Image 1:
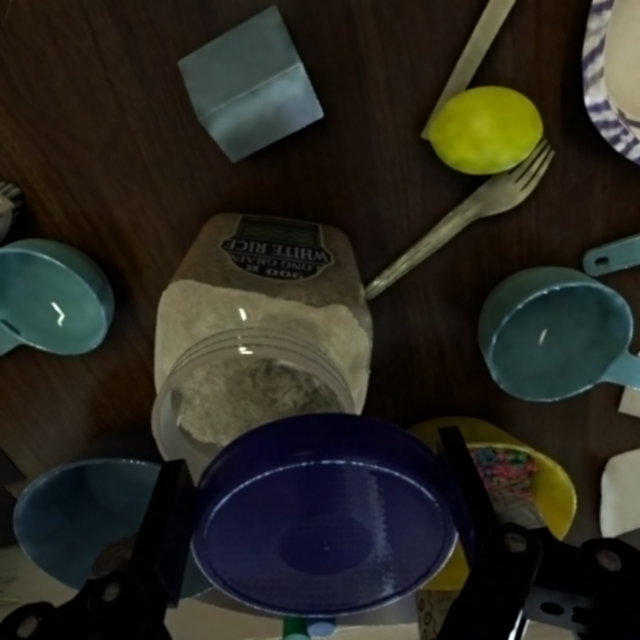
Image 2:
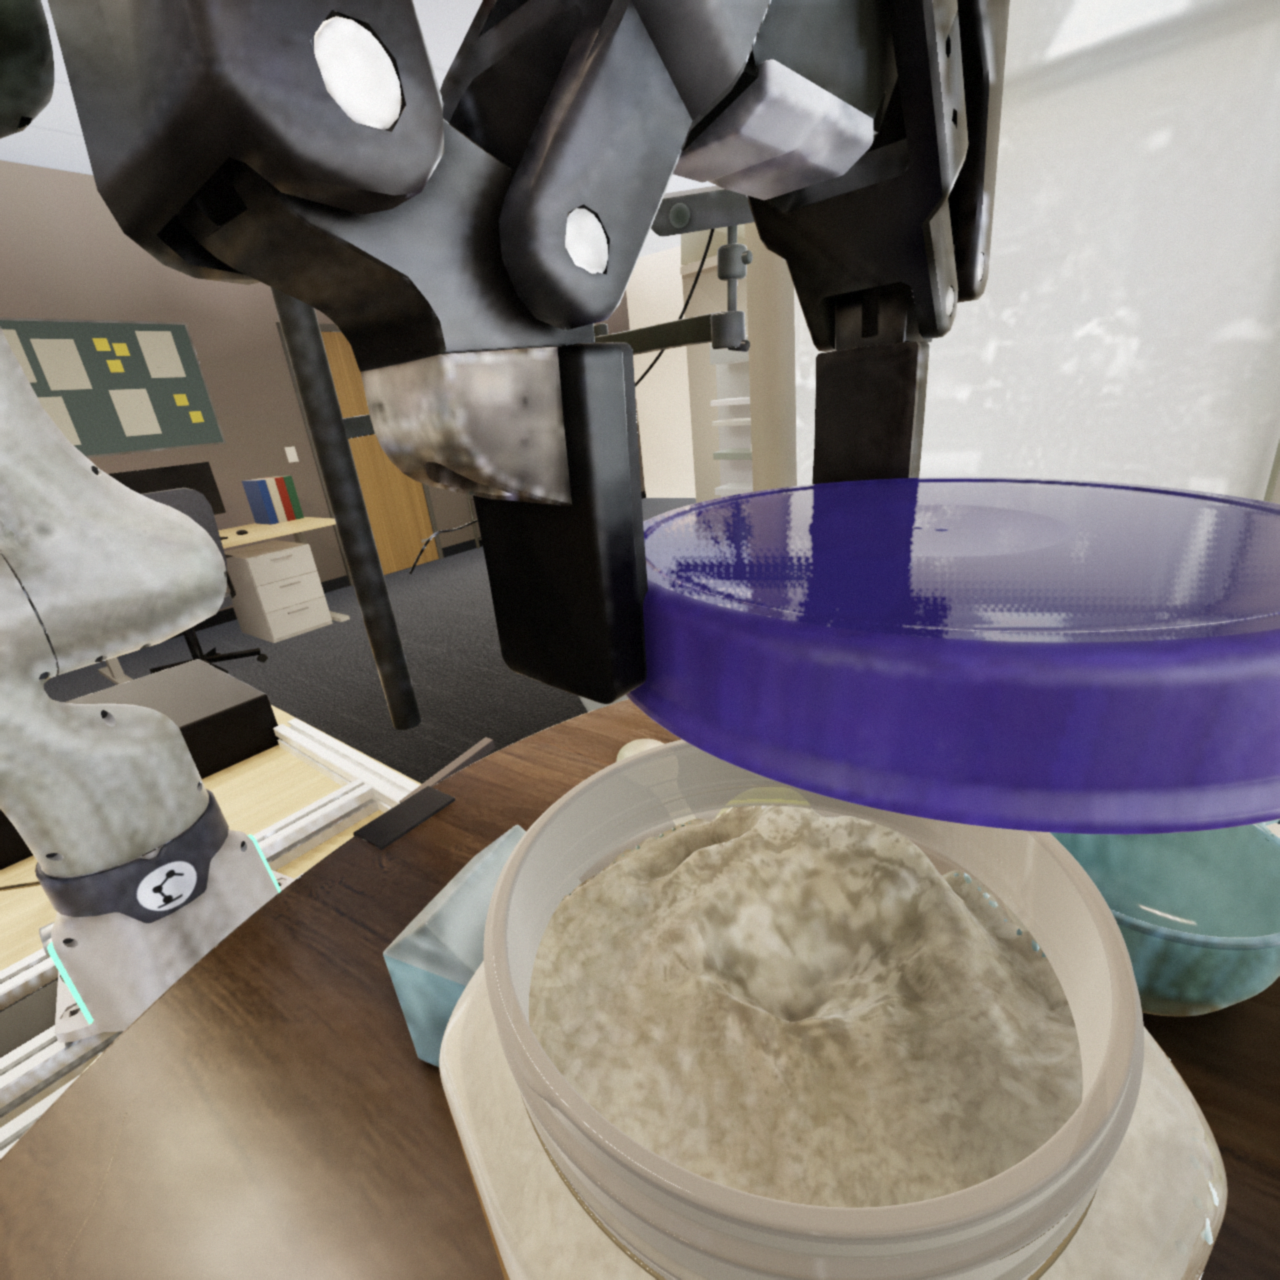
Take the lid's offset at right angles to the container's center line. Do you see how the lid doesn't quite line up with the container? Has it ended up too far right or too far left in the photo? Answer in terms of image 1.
It's ended up too far right.
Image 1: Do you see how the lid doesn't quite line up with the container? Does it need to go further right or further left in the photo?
It needs to go further left.
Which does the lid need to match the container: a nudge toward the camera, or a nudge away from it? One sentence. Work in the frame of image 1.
It needs a nudge toward the camera.
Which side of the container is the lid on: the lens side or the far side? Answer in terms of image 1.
the far side
